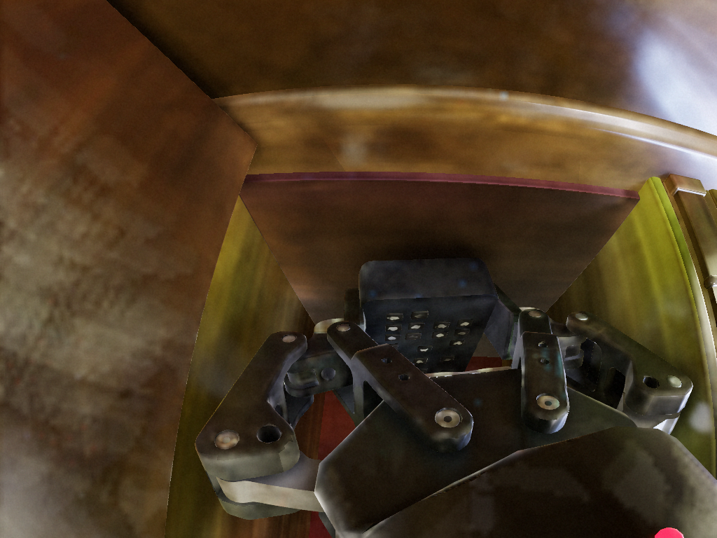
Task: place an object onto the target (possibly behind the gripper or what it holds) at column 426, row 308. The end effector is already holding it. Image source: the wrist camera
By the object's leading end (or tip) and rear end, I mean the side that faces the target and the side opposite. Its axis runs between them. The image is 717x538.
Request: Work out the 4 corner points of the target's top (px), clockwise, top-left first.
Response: (230, 182), (642, 198), (501, 357), (330, 350)

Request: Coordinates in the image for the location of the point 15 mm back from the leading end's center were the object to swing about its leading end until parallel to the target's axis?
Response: (408, 363)

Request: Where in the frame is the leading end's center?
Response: (409, 338)

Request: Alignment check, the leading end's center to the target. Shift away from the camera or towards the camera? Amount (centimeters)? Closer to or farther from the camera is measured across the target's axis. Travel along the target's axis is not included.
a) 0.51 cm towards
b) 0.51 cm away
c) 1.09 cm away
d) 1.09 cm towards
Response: c

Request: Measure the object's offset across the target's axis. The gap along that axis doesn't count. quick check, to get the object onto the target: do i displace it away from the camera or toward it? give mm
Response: away from the camera, 10.9 mm

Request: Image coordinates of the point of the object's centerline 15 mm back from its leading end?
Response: (412, 361)

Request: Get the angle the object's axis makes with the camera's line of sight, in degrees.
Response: 59°

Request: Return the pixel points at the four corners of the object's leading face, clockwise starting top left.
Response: (360, 258), (484, 254), (437, 383), (361, 388)

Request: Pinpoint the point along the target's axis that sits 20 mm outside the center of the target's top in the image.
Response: (425, 339)

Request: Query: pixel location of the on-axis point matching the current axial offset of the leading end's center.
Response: (425, 344)

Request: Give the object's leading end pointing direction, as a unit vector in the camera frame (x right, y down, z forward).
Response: [-0.04, -0.73, 0.68]

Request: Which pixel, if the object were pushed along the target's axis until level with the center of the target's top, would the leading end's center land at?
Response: (411, 301)

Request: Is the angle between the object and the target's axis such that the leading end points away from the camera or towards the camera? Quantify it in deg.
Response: away, 14°

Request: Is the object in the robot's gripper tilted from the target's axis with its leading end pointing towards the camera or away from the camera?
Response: away

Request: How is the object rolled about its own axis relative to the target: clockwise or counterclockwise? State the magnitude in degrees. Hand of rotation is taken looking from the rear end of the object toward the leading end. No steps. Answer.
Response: clockwise, 5°

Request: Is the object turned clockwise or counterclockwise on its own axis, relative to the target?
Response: clockwise

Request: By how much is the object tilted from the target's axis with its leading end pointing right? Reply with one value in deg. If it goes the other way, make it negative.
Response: -9

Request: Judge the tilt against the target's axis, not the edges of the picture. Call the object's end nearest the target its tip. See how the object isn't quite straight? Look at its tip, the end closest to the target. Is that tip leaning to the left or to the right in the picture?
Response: Left

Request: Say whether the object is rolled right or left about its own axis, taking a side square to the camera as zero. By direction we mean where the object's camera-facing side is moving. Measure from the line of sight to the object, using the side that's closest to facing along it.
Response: right
